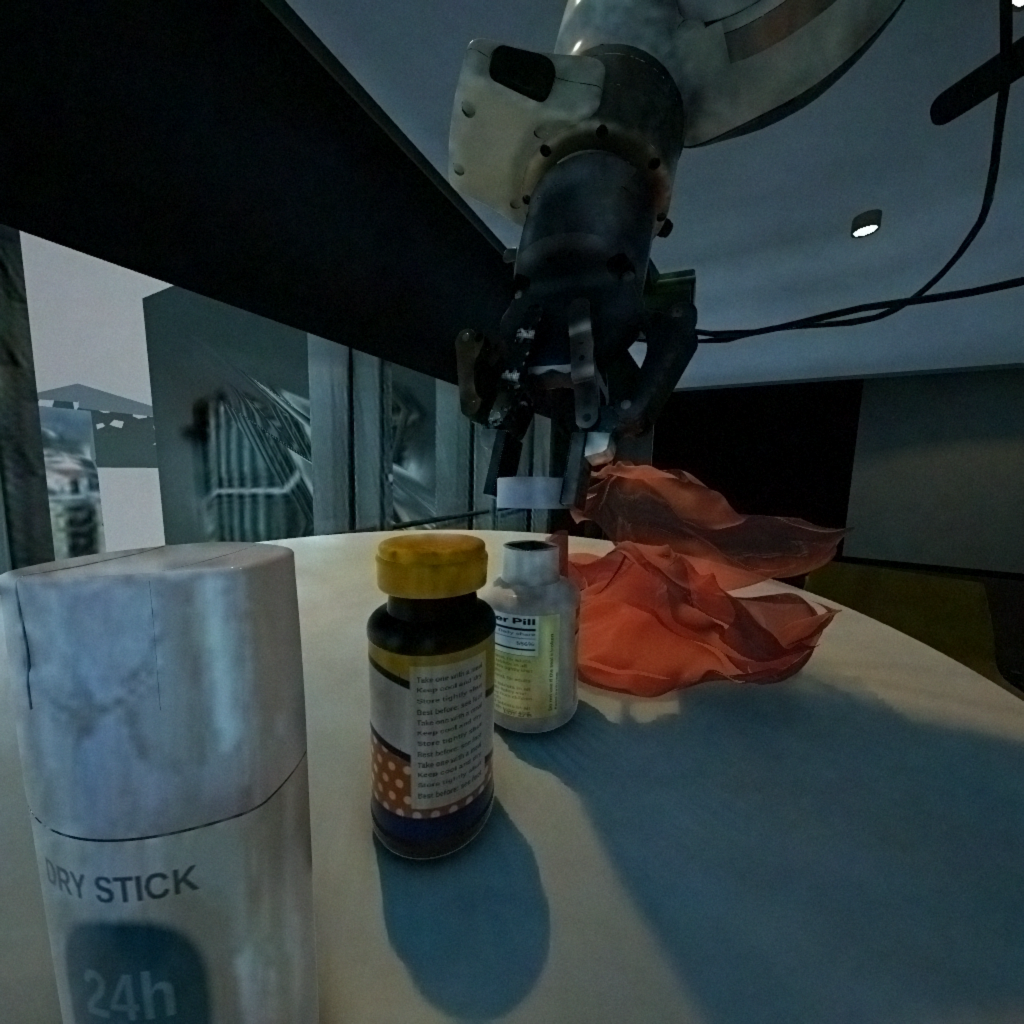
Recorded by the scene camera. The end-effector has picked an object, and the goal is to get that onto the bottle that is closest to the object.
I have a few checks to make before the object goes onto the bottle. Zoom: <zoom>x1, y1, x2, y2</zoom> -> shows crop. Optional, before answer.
<zoom>460, 460, 580, 580</zoom>
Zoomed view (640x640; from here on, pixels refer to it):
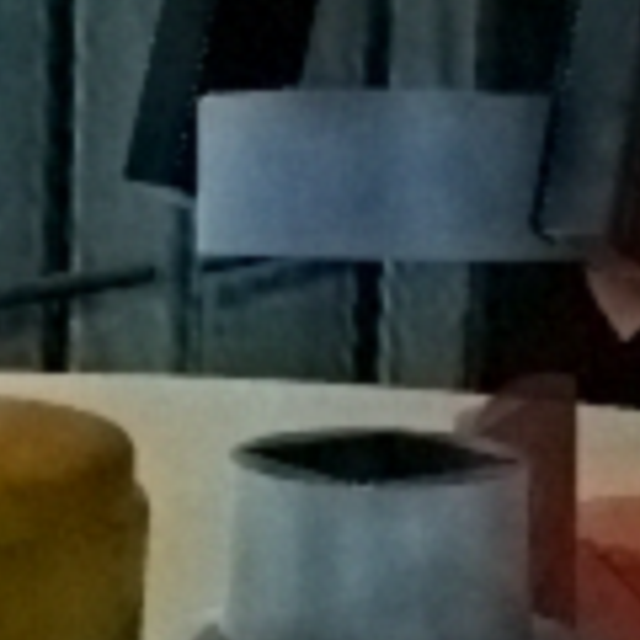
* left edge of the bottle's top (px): (227, 452)
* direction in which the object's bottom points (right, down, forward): [-0.01, 1.00, 0.04]
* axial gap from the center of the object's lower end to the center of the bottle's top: 21.2 mm
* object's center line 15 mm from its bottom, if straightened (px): (394, 105)
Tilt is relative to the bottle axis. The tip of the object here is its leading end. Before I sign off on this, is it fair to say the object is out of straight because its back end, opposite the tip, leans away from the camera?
Yes
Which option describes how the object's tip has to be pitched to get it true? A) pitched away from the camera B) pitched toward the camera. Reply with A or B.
A
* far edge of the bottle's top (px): (379, 428)
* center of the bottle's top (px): (378, 455)
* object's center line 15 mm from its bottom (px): (394, 105)
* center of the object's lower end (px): (391, 254)
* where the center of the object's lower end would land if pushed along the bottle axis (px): (388, 460)
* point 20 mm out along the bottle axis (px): (381, 263)
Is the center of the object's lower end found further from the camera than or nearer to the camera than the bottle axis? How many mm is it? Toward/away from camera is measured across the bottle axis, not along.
Hard to tell from this view: somewhere between 11.0 mm nearer and 1.0 mm further. A closer look or another angle would help.
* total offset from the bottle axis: 2.3 mm
